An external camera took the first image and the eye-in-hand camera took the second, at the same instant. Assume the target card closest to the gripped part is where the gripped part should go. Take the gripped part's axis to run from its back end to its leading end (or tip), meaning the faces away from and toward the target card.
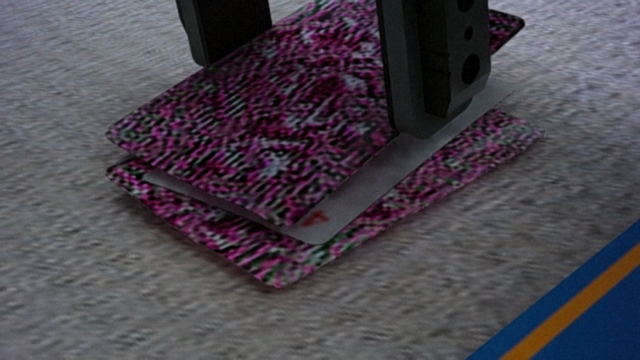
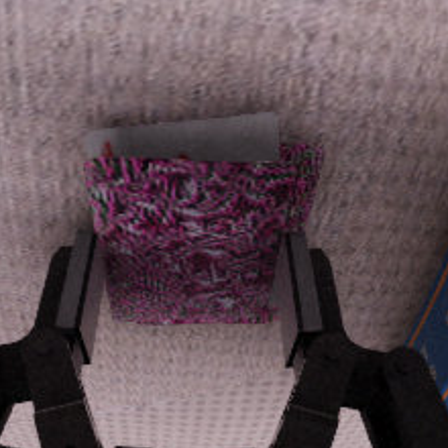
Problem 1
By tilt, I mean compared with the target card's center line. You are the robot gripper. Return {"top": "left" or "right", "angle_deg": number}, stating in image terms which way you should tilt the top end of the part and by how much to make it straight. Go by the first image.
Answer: {"top": "right", "angle_deg": 6}
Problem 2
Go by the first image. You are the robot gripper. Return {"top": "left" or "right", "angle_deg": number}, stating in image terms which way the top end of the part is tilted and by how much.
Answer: {"top": "left", "angle_deg": 6}
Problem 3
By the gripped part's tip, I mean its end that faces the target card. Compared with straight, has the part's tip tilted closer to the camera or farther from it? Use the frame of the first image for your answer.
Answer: Farther from the camera.
